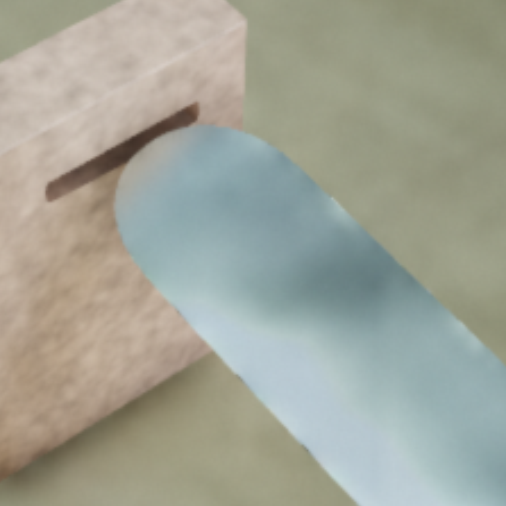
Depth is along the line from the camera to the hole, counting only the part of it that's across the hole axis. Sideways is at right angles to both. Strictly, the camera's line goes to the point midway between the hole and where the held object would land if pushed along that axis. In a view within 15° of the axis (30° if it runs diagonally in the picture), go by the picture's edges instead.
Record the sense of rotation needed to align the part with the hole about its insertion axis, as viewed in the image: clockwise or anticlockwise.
clockwise
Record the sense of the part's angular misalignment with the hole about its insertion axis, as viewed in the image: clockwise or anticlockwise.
anticlockwise
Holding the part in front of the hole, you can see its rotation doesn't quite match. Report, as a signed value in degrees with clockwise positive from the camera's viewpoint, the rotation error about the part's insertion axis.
-14 degrees
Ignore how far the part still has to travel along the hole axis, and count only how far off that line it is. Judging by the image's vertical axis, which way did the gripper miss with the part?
Up
